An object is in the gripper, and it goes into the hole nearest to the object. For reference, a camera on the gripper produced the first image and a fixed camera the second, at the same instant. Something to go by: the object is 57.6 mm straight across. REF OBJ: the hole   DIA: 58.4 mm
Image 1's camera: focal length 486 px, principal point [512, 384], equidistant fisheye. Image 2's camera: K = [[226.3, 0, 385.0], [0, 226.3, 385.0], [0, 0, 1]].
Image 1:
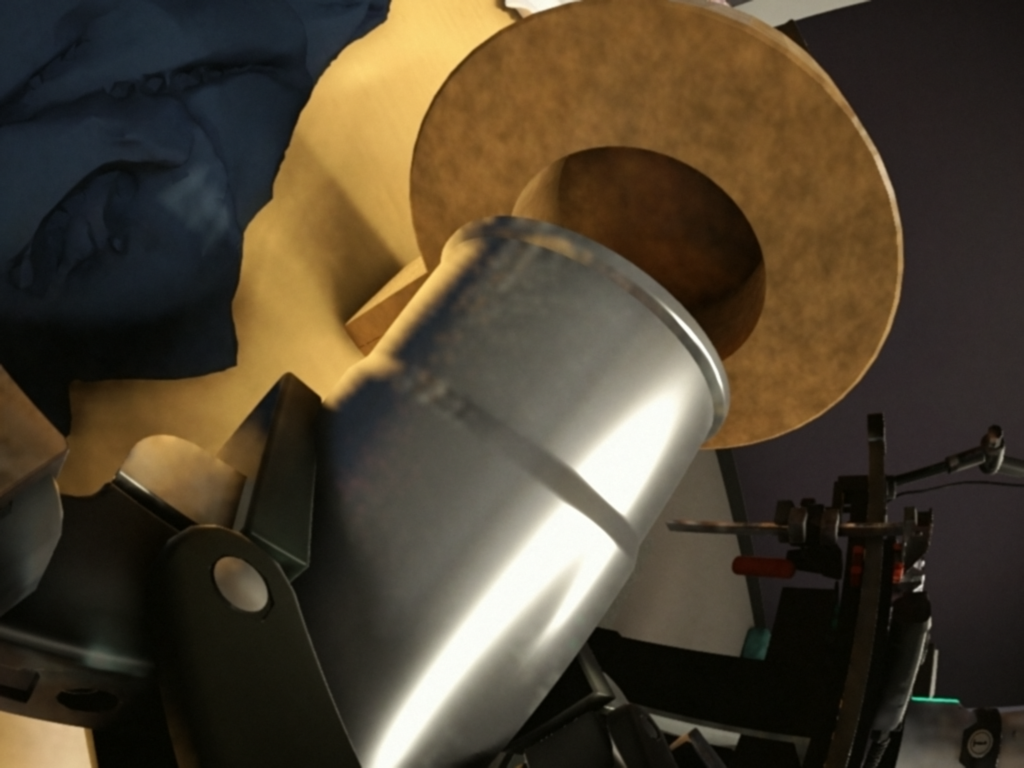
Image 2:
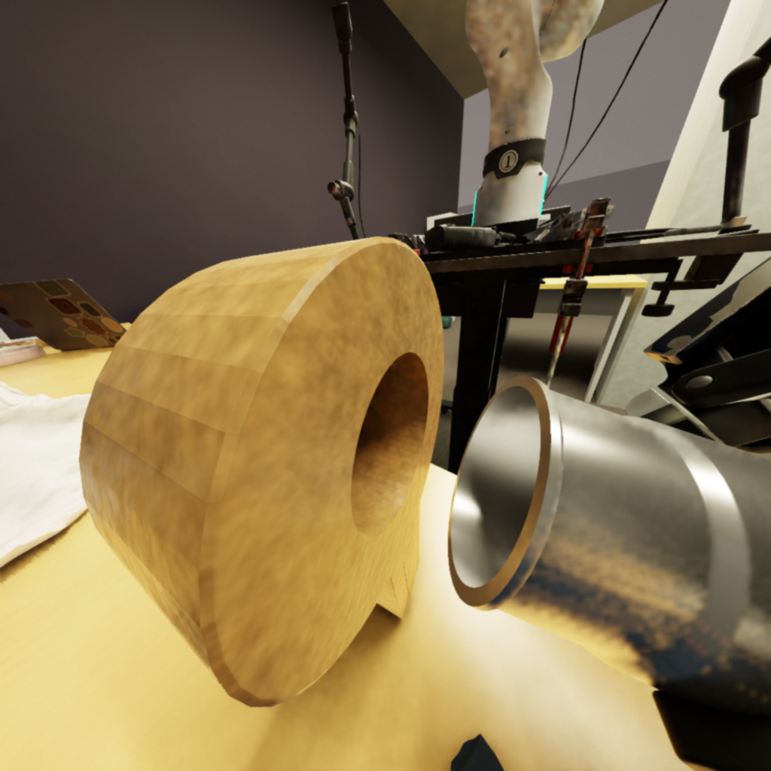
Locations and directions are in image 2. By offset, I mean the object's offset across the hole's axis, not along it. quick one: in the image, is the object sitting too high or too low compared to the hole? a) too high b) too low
b
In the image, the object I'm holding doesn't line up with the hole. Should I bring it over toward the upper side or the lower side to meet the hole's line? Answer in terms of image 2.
upper
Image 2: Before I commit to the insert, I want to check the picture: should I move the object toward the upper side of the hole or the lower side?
Move it toward the upper side in the picture.
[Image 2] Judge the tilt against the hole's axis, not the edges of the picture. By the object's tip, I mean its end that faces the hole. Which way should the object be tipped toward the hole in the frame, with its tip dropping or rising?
dropping
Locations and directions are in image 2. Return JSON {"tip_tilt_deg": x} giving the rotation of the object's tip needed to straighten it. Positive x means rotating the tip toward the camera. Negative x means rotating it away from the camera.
{"tip_tilt_deg": -17}
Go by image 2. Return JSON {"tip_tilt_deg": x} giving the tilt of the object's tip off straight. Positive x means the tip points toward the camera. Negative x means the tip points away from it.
{"tip_tilt_deg": 17}
